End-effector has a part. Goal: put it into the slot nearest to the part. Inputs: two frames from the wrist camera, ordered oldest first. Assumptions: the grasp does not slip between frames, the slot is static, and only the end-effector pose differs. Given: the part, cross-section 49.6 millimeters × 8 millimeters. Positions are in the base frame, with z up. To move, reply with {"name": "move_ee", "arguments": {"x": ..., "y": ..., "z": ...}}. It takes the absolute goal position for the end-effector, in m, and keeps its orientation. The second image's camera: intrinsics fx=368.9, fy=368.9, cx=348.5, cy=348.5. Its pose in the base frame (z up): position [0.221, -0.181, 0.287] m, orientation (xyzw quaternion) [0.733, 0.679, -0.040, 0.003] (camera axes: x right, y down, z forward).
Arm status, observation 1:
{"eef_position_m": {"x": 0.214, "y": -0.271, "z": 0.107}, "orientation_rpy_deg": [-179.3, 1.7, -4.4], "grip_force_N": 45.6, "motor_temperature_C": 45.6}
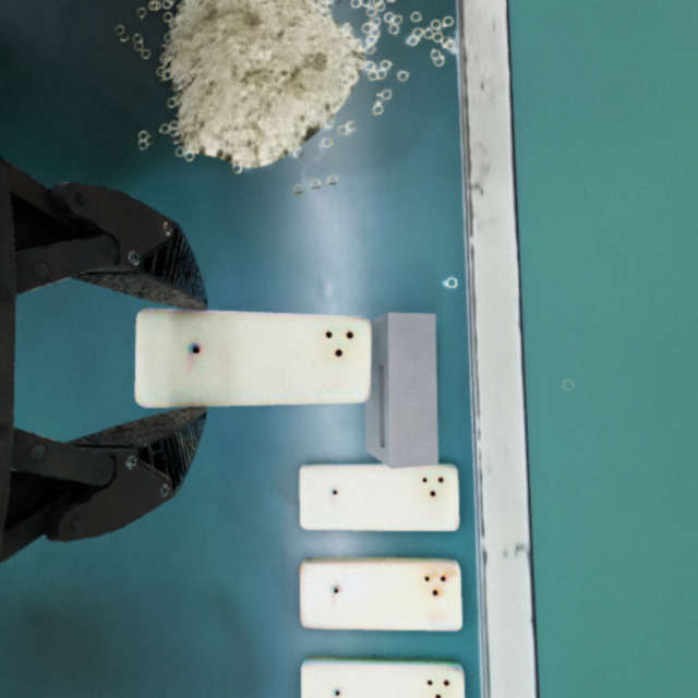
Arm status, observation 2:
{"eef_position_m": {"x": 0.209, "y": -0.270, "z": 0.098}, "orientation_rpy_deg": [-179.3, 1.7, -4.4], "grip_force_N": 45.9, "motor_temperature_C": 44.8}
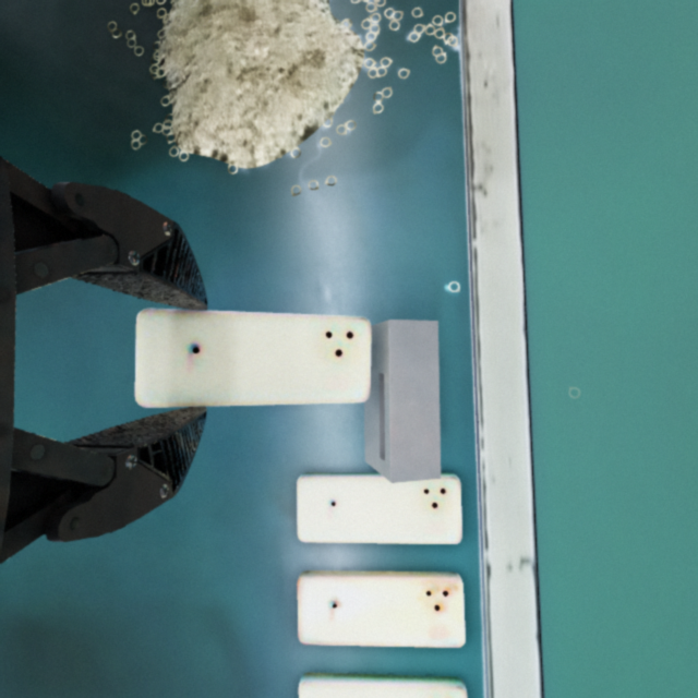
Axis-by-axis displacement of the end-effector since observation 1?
{"x": -0.005, "y": 0.001, "z": -0.009}

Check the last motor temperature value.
44.8 C
